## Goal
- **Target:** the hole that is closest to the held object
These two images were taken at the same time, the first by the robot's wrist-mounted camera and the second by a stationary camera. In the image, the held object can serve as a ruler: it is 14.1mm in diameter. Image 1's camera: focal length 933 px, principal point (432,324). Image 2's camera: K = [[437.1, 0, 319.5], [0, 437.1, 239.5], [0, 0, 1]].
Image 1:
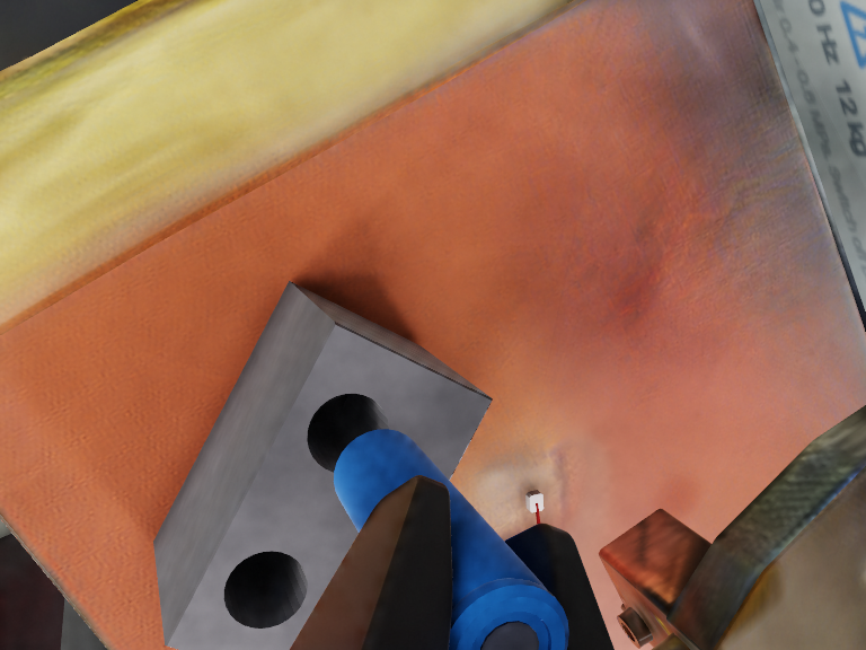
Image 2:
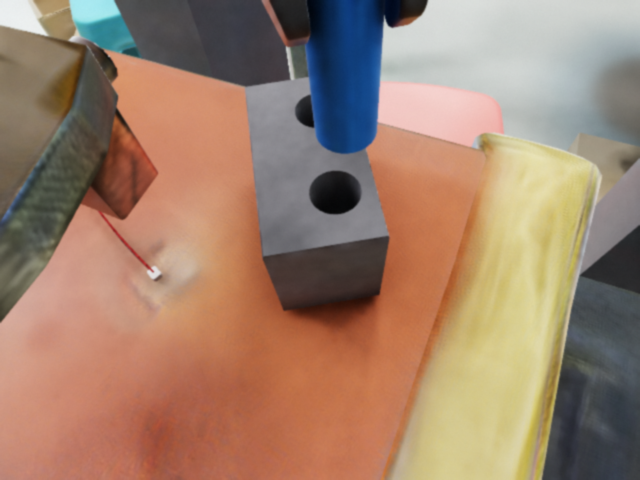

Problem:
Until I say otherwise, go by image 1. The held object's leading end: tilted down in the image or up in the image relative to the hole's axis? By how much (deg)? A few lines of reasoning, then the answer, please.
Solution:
Leading end at (378,471)
30 mm back along its center line: (444,562)
If it were straight, that would be at (444,558)
The difference has a component of 4.2 px down in the image
At about 7.55 px/mm, that's 4.2 / 7.55 = 0.6 mm
Its tail end leans asin(0.6 / 30) = 1° that way, so its leading end points up in the image
Answer: Up, 1 degree
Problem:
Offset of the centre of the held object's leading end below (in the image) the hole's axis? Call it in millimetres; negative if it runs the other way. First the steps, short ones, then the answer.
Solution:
Leading end at (378,471), hole at (348,433)
Gap along the axis ≈ 26.0 mm
Pushed straight in, it lands at (338,419)
Its miss has a component of 15.3 px up in the image
Scale that way ≈ 5.35 px/mm
Offset = 15.3 / 5.35 = 2.9 mm
Answer: -2.9
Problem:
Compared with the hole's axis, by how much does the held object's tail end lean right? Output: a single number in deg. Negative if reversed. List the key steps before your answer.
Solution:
Leading end at (378,471)
30 mm back along its center line: (444,562)
If it were straight, that would be at (444,558)
The difference has a component of 0.5 px right
At about 7.82 px/mm, that's 0.5 / 7.82 = 0.1 mm
Its tail end leans asin(0.1 / 30) = 0° that way
Answer: 0
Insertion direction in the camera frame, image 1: [-0.32, -0.21, 0.92]
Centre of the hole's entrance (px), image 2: (335,191)
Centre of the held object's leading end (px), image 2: (346,132)
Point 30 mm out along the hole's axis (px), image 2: (331,116)
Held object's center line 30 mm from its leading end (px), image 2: (342,10)
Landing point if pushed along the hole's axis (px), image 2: (346,194)
